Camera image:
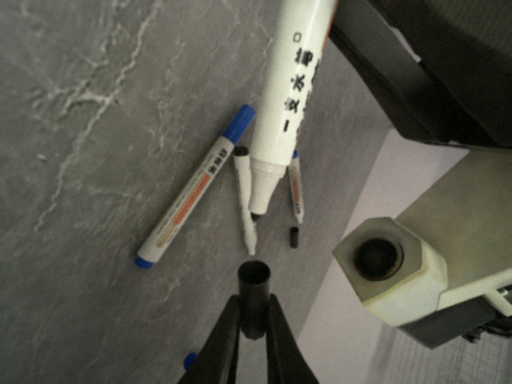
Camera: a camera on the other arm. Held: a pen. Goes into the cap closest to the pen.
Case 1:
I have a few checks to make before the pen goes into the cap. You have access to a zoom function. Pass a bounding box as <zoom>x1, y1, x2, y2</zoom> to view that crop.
<zoom>160, 140, 330, 310</zoom>
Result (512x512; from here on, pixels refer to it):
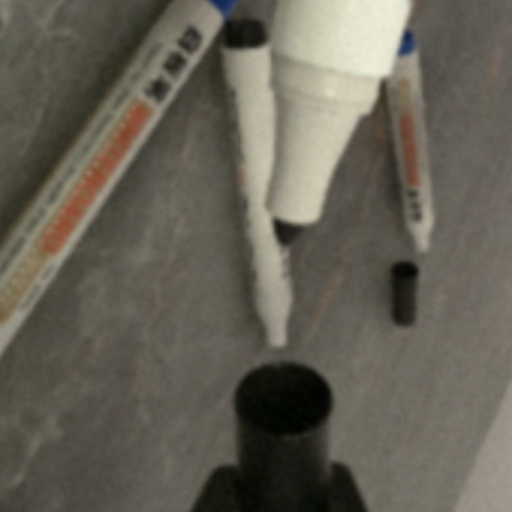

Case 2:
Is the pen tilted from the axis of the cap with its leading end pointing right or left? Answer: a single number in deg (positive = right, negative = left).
-13

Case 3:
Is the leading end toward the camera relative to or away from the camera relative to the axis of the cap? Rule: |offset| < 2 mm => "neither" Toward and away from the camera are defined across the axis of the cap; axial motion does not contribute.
neither
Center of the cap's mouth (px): (283, 396)
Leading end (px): (283, 245)
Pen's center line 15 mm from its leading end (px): (311, 133)
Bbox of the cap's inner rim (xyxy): [239, 365, 326, 432]
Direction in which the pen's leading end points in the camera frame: [-0.22, 0.91, 0.34]
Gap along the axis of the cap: 24.3 mm
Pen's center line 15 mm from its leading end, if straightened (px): (282, 130)
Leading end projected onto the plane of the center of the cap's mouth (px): (283, 396)
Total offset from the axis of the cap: 0.0 mm
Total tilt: 13°
